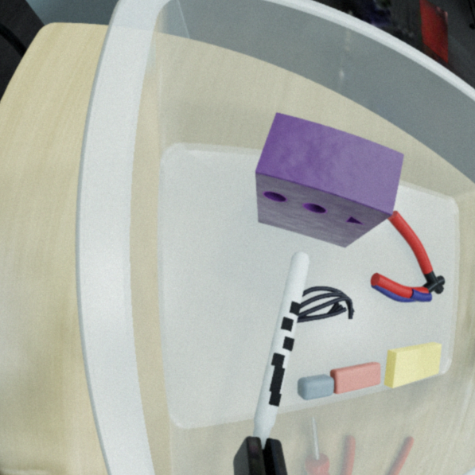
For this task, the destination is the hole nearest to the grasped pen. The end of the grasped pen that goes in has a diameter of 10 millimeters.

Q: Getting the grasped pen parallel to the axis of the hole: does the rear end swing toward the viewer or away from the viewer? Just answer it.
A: away
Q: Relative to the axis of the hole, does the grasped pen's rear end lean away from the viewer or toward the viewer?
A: toward
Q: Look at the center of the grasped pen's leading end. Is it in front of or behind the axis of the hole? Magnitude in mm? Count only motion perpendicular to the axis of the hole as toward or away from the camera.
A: in front, 2 mm
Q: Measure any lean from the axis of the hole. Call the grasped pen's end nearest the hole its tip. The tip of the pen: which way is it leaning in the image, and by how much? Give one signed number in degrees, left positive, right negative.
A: 3°
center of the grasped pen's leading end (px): (301, 255)
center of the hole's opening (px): (314, 208)
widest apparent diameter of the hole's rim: 23 px
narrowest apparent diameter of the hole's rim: 7 px
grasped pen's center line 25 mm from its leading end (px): (291, 297)
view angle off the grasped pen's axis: 61°
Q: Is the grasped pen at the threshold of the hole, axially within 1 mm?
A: no
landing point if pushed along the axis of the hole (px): (314, 206)
